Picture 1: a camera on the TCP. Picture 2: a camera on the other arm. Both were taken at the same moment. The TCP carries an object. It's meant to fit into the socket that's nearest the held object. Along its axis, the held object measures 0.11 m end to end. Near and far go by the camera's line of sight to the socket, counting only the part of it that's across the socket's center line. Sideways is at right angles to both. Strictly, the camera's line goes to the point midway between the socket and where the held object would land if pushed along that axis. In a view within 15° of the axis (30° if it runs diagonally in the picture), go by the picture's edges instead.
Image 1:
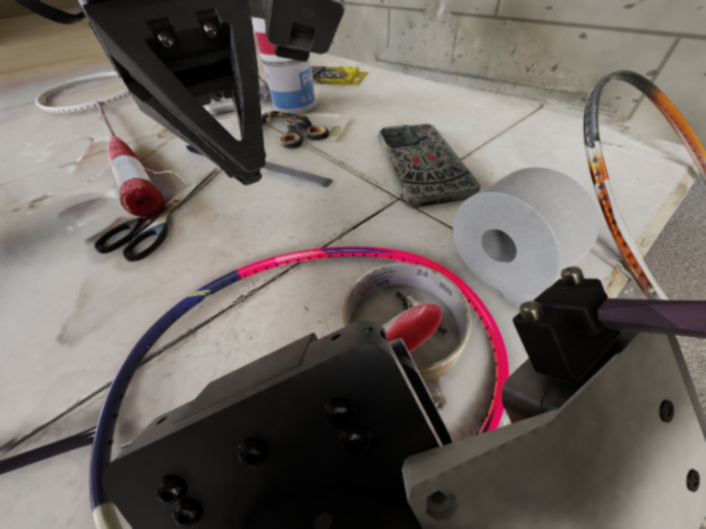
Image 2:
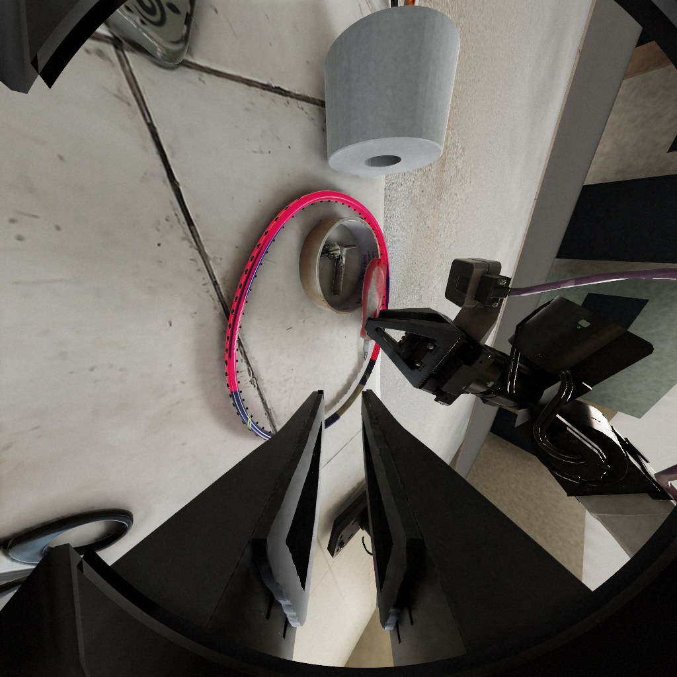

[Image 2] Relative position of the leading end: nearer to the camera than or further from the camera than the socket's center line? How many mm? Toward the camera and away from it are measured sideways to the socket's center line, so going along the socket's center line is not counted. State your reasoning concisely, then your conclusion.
Image 2: leading end at [377, 257], socket at [382, 161]
Image 1: leading end at [438, 308], socket at [498, 246]
Let g be the gap along the axis, d the offset away from image 2's camera, and s the offset to the right in image 2
s ≈ 0.3 mm
In image 2 it looks 64.7 mm out along the axis: 0.97 g + 0.23 d = 64.7
In image 1 it looks 9.2 mm across the axis (down is positive): 0.97 d + 0.25 s = 9.2
Solving: g = 64.5 mm, d = 9.4 mm
Answer: Further, 9.4 mm

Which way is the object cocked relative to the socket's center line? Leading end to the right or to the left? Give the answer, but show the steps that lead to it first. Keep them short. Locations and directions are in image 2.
Leading end at [377, 257]
50 mm back along its center line: [371, 311]
If it were straight, that would be at [374, 311]
The difference has a component of 3.0 px to the left
At about 1.01 px/mm, that's 3.0 / 1.01 = 3.0 mm
Its rear end leans asin(3.0 / 50) = 3° that way, so its leading end points to the right
Answer: Right
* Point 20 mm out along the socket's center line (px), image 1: [478, 260]
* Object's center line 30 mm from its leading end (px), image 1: [399, 336]
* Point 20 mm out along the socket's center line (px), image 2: [380, 196]
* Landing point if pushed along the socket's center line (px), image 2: [382, 165]
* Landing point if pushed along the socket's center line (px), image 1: [505, 258]
